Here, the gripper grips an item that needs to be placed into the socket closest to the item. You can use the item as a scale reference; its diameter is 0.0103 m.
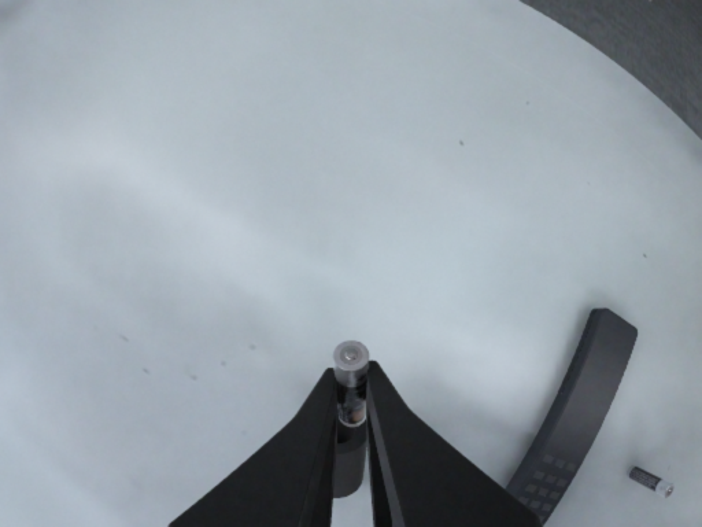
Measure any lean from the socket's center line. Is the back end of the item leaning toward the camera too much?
Yes
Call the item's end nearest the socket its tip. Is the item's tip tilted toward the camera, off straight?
No.
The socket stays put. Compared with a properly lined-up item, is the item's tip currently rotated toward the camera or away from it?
The tip is rotated 17° away from the camera.
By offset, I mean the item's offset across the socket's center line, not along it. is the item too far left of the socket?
no
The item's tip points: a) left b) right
b
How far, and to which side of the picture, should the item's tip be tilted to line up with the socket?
2° to the left
